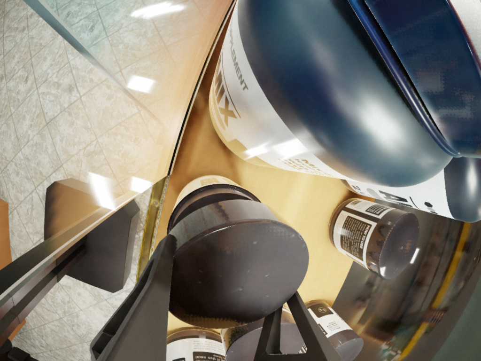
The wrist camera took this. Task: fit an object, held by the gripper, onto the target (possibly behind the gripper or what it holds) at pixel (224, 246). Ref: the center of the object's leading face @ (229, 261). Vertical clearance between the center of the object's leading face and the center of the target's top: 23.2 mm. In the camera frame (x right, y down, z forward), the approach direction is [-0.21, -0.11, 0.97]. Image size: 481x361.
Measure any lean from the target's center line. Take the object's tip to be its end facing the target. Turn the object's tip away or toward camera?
away

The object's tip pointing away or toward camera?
toward

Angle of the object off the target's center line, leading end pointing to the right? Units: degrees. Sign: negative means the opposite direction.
-1

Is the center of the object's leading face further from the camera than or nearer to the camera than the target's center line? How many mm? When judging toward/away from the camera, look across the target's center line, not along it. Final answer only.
further, 1.2 mm

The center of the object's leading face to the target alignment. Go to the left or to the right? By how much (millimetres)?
left, 0.1 mm

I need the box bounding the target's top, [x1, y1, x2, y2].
[169, 193, 275, 290]

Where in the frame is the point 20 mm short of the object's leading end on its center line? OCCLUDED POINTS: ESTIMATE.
(238, 282)

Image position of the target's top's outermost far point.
(239, 287)

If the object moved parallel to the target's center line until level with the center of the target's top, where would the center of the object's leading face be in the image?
(224, 248)

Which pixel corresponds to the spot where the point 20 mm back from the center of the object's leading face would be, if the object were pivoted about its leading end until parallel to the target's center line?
(235, 277)

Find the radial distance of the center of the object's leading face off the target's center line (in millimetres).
1.2 mm
